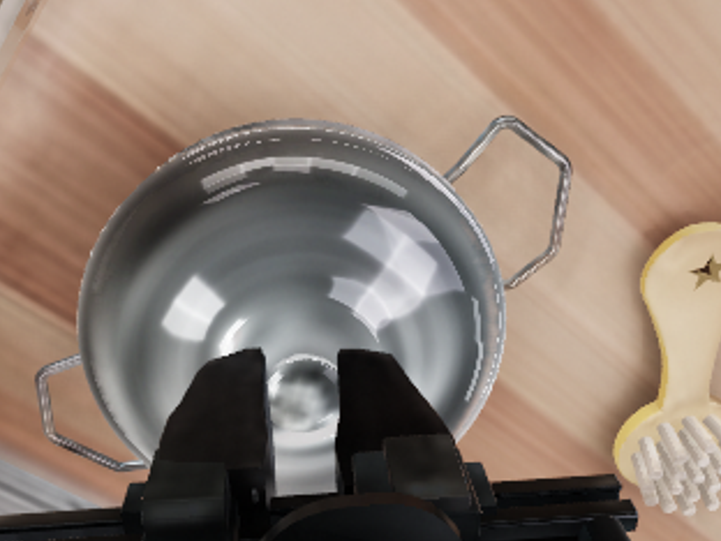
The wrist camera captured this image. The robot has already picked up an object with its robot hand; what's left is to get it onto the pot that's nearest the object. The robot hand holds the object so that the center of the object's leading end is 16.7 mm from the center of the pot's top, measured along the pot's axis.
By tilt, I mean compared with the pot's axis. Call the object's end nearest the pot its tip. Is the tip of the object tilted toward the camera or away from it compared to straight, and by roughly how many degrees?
Away from the camera, 2°

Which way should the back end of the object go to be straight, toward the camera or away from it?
Away from the camera, by 2°.

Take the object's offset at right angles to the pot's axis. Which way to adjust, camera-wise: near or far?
Far.

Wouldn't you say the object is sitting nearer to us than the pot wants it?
Yes

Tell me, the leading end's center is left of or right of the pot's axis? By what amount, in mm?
left, 0.7 mm

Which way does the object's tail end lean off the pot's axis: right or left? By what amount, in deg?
right, 1°

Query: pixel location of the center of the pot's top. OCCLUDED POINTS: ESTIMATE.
(301, 326)

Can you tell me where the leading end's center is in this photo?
(299, 345)

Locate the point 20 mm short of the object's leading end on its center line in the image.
(305, 390)

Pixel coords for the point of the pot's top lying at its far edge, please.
(314, 483)

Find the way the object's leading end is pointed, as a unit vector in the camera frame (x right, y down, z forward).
[-0.13, -0.49, 0.86]

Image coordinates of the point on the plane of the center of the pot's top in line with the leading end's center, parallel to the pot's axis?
(297, 312)

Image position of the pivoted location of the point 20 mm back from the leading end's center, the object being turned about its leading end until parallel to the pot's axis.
(303, 393)

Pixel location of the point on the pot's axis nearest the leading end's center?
(304, 360)
